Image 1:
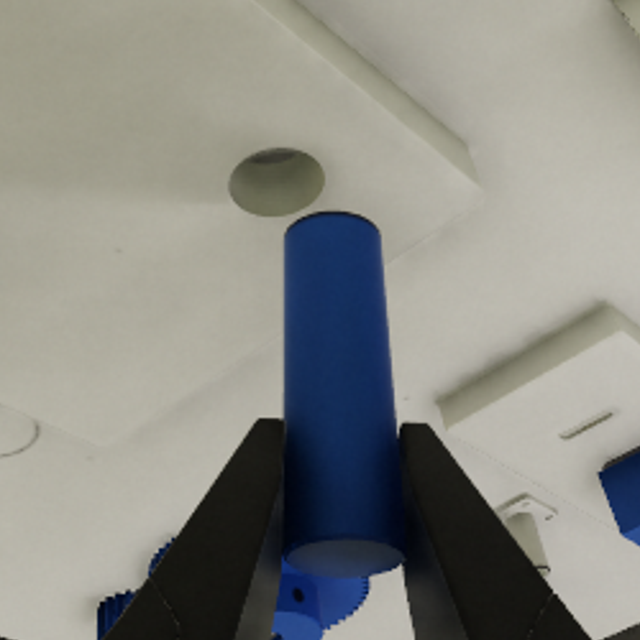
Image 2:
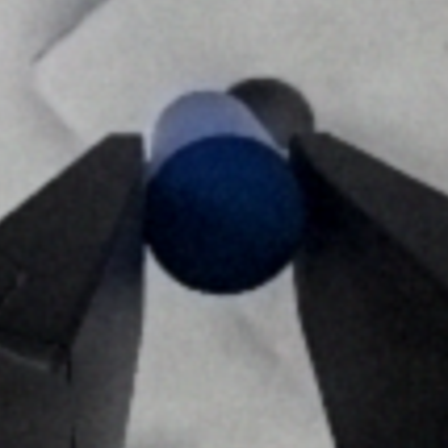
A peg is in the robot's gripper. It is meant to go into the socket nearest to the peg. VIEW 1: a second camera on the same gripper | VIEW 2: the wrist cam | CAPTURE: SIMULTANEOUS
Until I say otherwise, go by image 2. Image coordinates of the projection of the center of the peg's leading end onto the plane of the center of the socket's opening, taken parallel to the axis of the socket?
(212, 122)

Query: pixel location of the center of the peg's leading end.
(206, 144)

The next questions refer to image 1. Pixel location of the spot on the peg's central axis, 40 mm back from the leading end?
(342, 486)

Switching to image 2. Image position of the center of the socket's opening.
(261, 129)

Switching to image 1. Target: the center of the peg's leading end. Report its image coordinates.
(332, 236)

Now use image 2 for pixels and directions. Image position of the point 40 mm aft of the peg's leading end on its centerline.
(220, 198)

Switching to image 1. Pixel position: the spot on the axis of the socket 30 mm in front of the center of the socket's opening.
(297, 326)

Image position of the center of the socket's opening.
(276, 184)

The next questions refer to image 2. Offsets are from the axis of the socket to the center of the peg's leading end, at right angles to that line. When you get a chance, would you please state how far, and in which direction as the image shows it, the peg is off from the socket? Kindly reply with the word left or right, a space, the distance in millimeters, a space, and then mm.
left 8.0 mm

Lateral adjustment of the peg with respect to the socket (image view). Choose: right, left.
Right

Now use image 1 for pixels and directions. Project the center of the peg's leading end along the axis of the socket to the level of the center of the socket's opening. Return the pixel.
(321, 183)

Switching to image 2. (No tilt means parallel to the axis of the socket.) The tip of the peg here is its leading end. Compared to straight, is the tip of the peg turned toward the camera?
No

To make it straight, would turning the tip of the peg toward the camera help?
Yes

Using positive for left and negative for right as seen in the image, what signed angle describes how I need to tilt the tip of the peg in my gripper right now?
-5°
